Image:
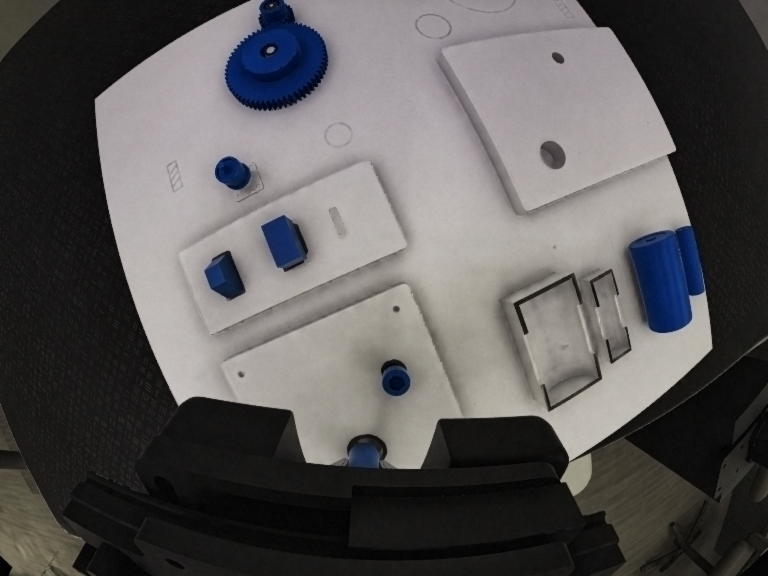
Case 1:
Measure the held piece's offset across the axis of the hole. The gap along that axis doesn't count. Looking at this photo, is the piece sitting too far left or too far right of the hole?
It's sitting too far left.

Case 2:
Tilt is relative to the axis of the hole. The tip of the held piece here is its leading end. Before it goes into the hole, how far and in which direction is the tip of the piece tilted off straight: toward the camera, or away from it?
10° away from the camera
